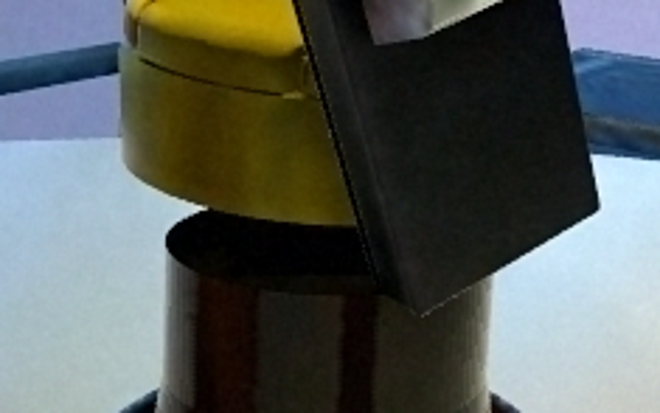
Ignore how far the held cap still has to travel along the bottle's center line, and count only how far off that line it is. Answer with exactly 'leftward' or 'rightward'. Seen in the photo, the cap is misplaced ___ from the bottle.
leftward
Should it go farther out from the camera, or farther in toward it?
Farther in toward the camera, 4.6 mm.
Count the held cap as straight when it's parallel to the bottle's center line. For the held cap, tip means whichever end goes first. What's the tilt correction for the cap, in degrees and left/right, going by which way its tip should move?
2° right
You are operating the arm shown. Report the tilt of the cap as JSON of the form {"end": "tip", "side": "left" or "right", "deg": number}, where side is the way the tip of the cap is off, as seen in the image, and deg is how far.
{"end": "tip", "side": "left", "deg": 2}
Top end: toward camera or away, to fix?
away
